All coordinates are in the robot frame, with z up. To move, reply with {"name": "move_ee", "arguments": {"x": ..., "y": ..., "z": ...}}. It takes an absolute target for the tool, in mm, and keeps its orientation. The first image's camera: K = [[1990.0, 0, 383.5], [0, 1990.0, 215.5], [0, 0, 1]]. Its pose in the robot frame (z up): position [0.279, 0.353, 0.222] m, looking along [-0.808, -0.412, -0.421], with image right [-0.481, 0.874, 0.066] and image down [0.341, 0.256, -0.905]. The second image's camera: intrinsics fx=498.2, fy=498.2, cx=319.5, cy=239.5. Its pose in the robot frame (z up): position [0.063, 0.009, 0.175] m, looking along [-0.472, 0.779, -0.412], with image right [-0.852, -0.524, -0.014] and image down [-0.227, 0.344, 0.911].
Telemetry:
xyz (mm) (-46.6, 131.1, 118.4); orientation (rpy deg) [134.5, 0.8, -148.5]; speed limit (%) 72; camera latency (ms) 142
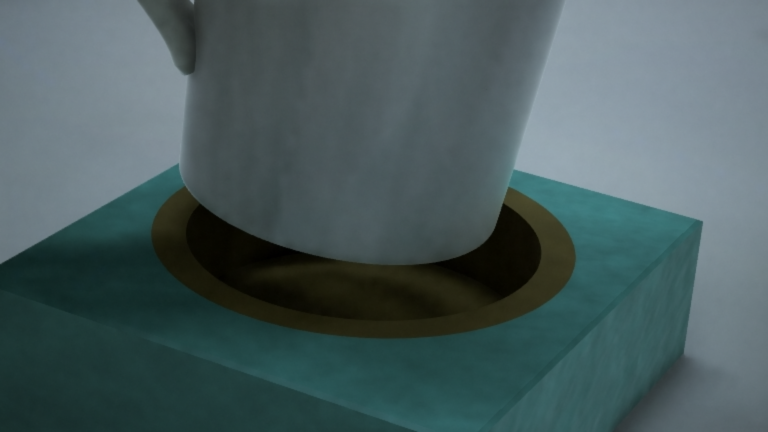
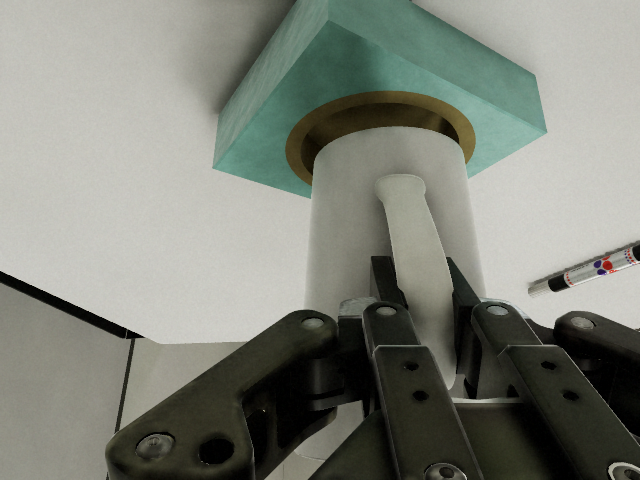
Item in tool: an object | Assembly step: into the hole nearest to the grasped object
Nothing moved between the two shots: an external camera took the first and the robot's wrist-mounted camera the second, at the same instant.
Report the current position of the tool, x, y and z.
(-46.6, 131.1, 118.4)

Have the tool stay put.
{"name": "move_ee", "arguments": {"x": -46.6, "y": 131.1, "z": 118.4}}
